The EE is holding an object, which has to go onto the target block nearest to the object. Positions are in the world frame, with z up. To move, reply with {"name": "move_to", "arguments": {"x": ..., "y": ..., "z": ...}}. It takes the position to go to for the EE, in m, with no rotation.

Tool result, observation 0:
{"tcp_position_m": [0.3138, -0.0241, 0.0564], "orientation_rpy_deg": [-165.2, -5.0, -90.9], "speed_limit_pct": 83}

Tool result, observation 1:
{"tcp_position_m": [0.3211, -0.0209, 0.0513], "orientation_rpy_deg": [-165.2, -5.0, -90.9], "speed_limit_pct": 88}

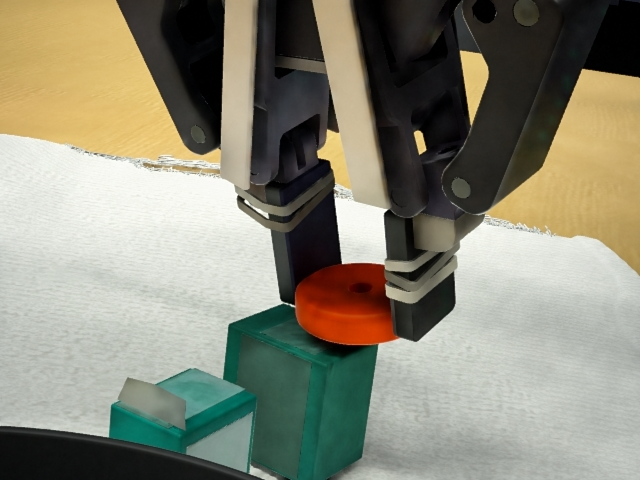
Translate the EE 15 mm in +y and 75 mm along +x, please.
{"name": "move_to", "arguments": {"x": 0.3961, "y": -0.0059, "z": 0.0513}}
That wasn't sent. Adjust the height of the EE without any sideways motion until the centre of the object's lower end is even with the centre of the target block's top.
{"name": "move_to", "arguments": {"x": 0.3211, "y": -0.0209, "z": 0.0458}}
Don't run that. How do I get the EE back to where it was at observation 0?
{"name": "move_to", "arguments": {"x": 0.3138, "y": -0.0241, "z": 0.0564}}
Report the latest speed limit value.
88%
